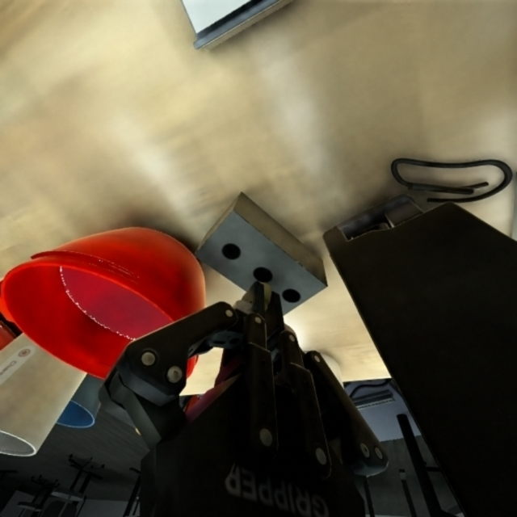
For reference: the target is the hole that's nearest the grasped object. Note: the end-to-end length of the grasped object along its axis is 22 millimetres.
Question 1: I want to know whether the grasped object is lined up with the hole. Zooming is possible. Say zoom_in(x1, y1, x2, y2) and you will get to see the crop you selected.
zoom_in(210, 230, 310, 330)
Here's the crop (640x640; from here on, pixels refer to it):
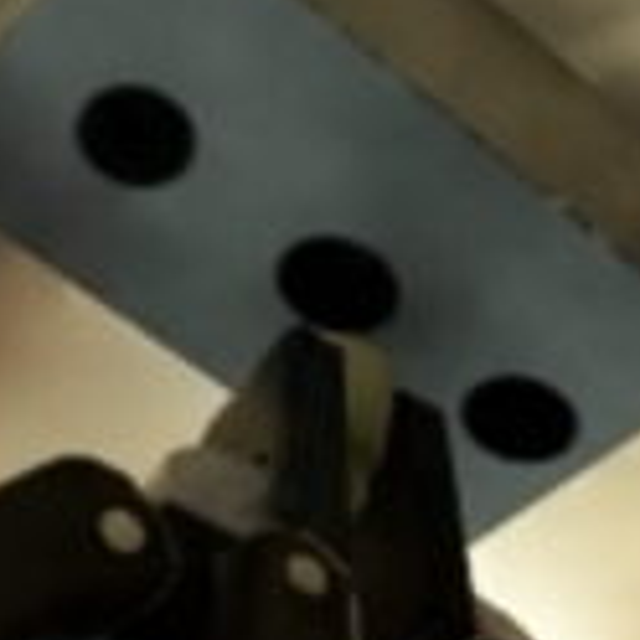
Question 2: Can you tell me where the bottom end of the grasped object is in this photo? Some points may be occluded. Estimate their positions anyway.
(345, 365)
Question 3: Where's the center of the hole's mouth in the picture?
(337, 286)
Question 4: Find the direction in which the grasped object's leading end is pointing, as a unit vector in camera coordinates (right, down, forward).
[0.19, -0.67, 0.72]
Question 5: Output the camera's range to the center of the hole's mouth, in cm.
18.0 cm
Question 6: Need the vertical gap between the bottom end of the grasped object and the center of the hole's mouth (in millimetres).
6
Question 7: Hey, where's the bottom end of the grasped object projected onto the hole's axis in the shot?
(332, 319)
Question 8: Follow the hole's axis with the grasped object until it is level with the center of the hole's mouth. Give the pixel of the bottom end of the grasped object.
(349, 331)
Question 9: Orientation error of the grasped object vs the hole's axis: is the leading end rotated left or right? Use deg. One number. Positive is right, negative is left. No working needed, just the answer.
4
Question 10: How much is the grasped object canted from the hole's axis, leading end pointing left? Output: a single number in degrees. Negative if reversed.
-4
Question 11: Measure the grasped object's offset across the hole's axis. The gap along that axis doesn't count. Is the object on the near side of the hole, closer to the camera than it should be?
No
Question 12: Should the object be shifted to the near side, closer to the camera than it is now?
Yes
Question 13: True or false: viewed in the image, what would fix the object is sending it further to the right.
False
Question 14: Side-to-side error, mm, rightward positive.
2 mm
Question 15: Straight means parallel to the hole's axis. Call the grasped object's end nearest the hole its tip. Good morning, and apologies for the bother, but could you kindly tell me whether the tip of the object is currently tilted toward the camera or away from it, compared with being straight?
Toward
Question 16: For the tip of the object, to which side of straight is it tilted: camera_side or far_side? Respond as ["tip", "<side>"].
["tip", "camera_side"]
